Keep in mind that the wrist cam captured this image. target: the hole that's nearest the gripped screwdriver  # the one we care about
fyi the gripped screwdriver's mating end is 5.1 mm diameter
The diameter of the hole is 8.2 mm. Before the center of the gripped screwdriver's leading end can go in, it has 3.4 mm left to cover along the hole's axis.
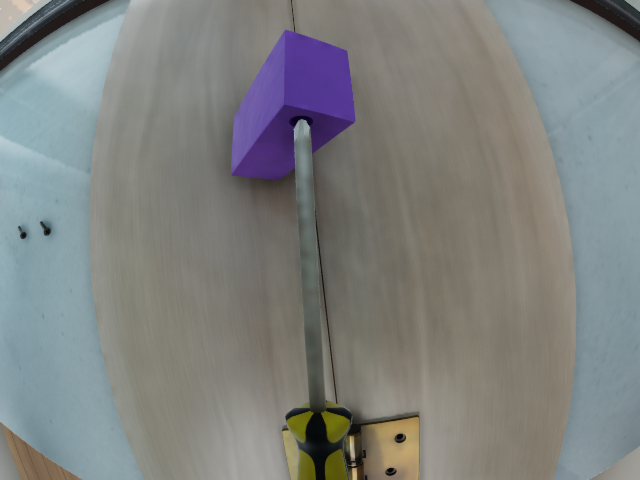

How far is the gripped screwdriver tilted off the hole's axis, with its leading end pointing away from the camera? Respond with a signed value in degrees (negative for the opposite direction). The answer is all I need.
-3.9
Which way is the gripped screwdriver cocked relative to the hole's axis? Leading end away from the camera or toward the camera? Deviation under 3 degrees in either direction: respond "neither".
toward
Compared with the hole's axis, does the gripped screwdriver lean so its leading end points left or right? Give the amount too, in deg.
left, 0.6 degrees
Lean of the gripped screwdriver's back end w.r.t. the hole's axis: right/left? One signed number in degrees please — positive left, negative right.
-0.6
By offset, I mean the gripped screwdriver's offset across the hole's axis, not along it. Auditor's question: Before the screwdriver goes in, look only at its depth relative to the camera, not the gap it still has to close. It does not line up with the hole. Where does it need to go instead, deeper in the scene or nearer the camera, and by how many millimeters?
Deeper in the scene, 7.3 mm
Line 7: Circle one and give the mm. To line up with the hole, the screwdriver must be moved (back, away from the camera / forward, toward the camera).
Back, away from the camera, 7.3 mm
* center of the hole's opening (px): (301,121)
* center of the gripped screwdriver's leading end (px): (301,119)
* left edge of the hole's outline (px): (288,122)
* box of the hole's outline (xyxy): [288, 115, 313, 127]
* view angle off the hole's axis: 60.0 degrees
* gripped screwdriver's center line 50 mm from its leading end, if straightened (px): (307,284)
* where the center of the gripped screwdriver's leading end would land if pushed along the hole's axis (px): (301,110)
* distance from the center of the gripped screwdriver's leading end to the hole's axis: 7.3 mm
